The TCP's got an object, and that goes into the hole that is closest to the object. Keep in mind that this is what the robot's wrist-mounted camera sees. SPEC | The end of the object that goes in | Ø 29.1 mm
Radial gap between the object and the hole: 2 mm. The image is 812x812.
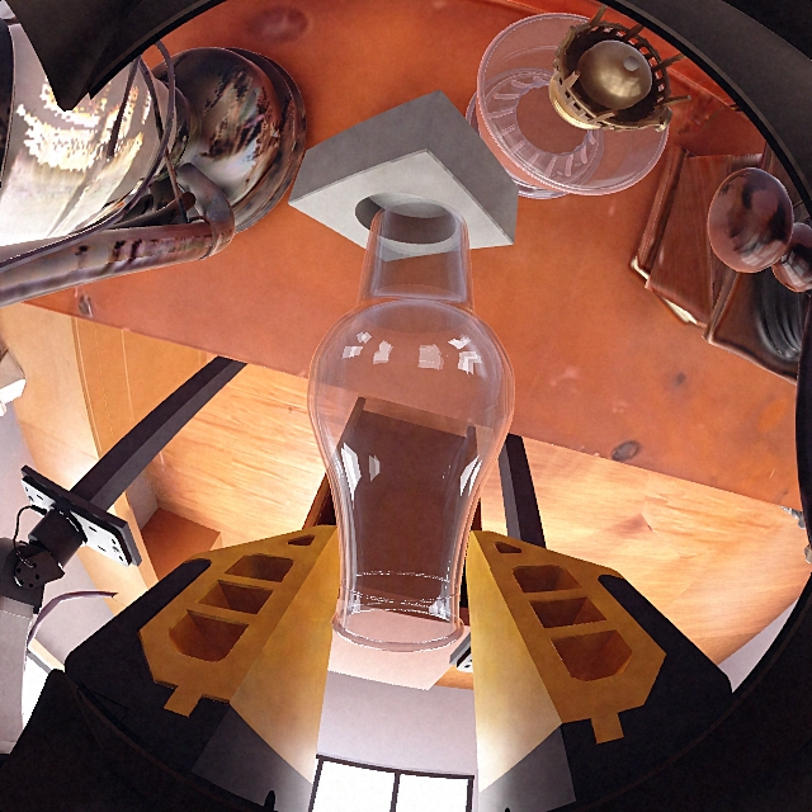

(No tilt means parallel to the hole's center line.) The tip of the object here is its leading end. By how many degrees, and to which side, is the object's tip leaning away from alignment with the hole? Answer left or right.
6 degrees, left

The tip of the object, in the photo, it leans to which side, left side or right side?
left

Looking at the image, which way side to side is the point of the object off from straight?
Left

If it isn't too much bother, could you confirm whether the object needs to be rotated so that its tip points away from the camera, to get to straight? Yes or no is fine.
No

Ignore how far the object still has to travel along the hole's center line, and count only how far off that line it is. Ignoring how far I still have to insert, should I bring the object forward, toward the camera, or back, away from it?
I should bring it back.

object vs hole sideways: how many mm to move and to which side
4.7 mm, left
